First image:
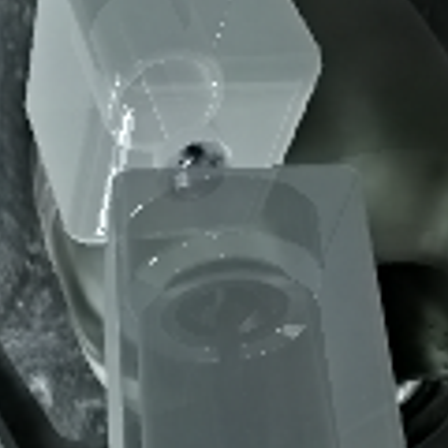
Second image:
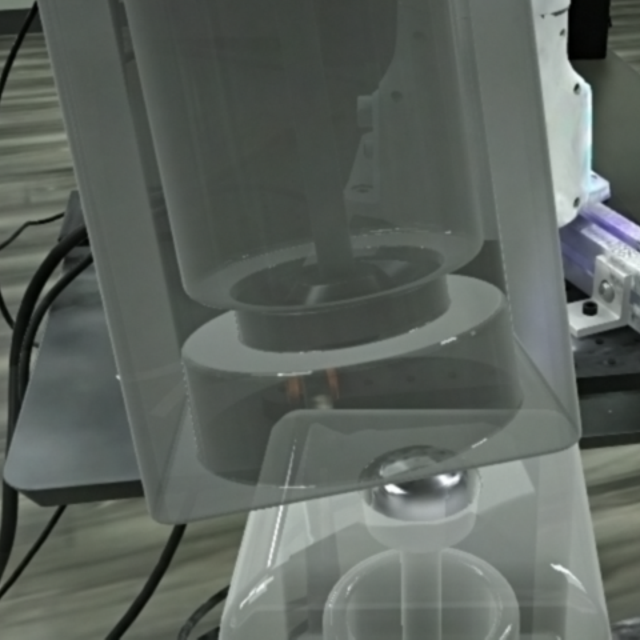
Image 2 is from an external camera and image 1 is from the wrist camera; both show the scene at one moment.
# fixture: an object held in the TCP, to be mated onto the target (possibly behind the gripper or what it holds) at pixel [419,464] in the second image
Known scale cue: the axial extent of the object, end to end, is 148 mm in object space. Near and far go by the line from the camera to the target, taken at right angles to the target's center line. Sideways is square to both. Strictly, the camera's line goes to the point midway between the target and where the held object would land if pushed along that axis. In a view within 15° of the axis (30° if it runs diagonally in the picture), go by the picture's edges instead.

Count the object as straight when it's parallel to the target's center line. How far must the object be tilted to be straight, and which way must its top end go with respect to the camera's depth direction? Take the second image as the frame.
12 degrees, top end toward the camera
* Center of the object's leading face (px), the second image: (361, 413)
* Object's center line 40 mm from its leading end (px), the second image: (308, 96)
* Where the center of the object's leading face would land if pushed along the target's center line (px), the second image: (363, 477)
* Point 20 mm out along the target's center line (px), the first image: (231, 254)

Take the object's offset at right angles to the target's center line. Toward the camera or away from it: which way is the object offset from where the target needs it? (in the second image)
Toward

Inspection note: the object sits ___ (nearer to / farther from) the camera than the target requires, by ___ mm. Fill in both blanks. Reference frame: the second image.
Nearer to, 2.4 mm

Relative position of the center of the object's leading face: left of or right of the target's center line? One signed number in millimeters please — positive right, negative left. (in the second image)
-7.4

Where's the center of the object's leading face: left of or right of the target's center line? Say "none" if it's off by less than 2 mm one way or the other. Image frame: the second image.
Left
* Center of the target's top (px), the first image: (200, 182)
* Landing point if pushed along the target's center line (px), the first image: (203, 207)

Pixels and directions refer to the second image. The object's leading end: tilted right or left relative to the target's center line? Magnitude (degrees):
Right, 7°

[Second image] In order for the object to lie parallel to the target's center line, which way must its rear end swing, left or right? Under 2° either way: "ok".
Right
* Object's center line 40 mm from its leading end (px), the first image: (235, 412)
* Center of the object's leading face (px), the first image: (218, 240)
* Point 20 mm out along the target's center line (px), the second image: (418, 331)

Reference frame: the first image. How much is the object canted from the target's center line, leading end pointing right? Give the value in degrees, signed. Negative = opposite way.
+14

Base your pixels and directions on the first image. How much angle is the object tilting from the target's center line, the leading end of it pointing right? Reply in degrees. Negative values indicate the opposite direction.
+14
